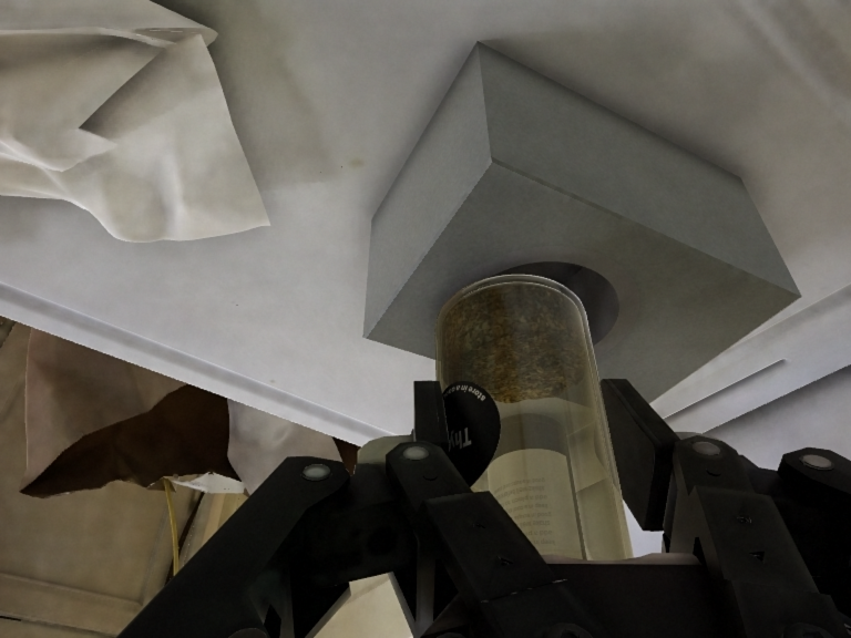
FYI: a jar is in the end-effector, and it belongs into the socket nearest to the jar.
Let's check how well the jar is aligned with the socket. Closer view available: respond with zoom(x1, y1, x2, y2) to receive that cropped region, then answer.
zoom(250, 138, 750, 638)
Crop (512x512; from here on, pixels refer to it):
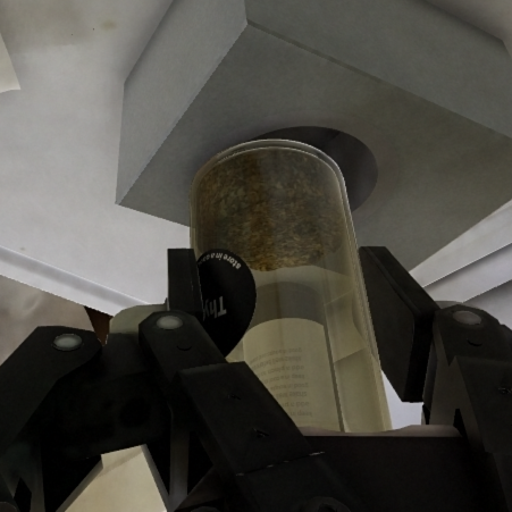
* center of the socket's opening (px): (294, 183)
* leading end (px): (264, 180)
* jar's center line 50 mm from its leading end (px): (282, 348)
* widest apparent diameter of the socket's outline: 165 px
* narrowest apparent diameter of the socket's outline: 103 px
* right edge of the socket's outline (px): (378, 172)
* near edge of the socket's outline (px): (288, 127)
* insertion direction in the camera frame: [0.00, -0.76, 0.65]
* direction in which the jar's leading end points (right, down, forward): [-0.01, -0.81, 0.59]
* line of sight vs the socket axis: 50°
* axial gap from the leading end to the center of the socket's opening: 2 mm
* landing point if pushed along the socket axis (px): (264, 176)
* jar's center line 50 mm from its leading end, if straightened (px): (283, 341)

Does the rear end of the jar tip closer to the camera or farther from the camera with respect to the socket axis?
farther

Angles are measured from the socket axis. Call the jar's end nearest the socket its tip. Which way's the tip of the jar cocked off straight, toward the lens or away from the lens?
Toward

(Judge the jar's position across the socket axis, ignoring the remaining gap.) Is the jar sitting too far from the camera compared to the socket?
No

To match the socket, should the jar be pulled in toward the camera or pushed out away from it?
Pushed out

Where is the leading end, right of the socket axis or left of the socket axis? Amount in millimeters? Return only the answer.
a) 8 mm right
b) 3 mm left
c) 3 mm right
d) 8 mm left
d

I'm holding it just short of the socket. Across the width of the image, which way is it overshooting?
To the left.
